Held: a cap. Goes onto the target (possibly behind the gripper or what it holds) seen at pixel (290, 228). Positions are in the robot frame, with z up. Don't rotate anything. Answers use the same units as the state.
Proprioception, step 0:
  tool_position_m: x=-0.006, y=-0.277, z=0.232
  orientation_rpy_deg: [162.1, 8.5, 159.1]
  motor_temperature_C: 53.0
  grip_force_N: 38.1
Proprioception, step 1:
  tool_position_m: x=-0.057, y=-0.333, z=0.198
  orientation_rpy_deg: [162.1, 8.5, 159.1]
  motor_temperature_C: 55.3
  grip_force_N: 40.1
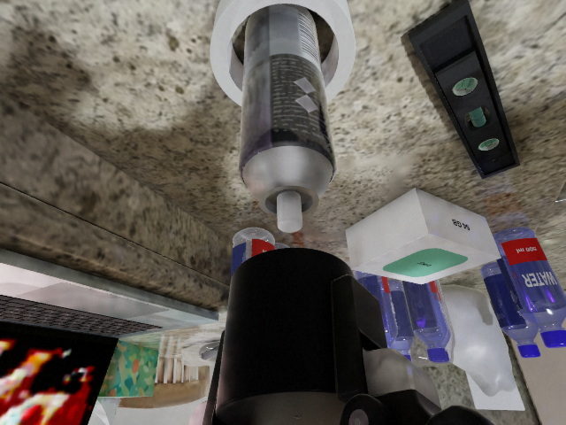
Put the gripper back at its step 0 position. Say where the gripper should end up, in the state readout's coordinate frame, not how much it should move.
x=-0.006, y=-0.277, z=0.232

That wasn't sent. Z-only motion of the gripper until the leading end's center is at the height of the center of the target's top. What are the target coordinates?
x=-0.057, y=-0.333, z=0.169

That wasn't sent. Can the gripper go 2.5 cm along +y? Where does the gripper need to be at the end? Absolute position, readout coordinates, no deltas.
x=-0.057, y=-0.308, z=0.198
